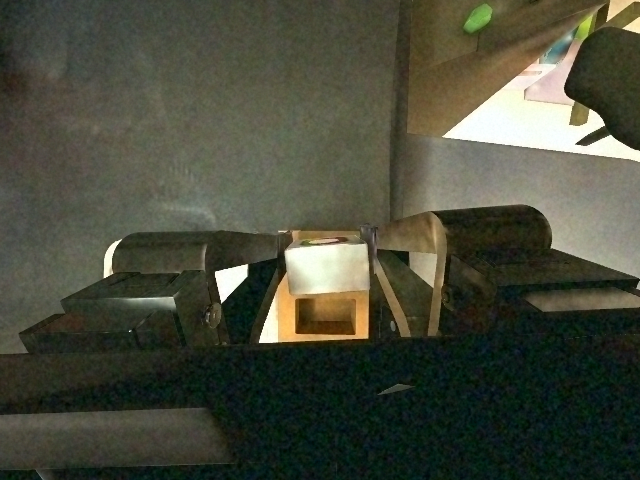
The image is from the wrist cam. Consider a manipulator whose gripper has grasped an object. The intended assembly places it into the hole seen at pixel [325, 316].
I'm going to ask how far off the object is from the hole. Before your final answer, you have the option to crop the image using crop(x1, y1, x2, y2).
crop(220, 100, 460, 340)
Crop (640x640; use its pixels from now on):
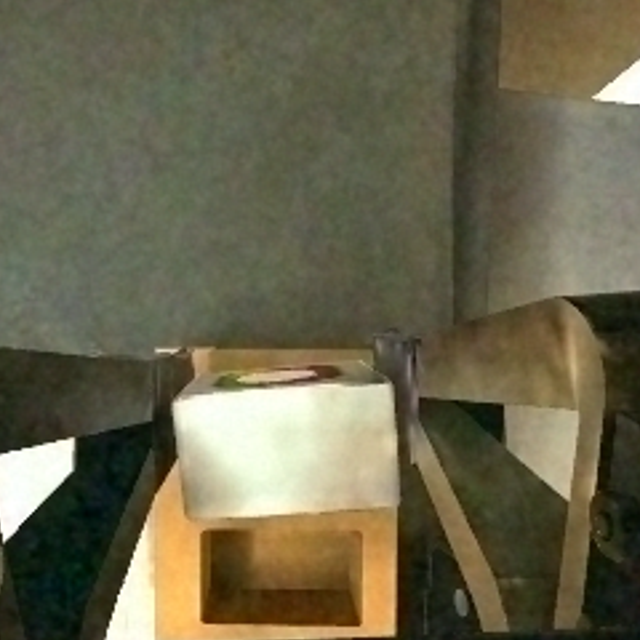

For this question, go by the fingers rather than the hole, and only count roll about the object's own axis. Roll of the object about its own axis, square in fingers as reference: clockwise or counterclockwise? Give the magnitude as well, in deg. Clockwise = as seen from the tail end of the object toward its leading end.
2.0° counterclockwise

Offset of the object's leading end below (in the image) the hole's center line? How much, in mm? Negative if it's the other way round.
-42

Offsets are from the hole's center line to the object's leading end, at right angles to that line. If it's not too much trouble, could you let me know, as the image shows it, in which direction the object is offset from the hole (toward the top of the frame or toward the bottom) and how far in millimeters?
Toward the top of the frame, 42 mm

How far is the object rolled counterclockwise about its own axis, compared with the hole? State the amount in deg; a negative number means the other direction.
5.5

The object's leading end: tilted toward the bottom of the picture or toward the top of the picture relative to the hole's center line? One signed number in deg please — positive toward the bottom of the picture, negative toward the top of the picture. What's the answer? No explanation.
-5.7

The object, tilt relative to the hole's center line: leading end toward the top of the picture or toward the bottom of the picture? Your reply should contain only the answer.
Up

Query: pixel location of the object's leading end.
(282, 411)

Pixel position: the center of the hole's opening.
(281, 577)

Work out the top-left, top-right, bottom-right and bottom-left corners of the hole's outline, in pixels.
(200, 528), (362, 530), (361, 626), (200, 624)

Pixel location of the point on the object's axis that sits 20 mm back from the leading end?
(283, 431)

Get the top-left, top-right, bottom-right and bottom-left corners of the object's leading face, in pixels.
(197, 373), (361, 358), (367, 449), (206, 462)

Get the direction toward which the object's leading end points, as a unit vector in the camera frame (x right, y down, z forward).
[0.02, -0.13, 0.99]

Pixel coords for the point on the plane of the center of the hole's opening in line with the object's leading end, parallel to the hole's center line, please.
(282, 407)

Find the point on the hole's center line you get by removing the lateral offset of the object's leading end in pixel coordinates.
(281, 593)

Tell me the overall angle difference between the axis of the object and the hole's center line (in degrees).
5.7
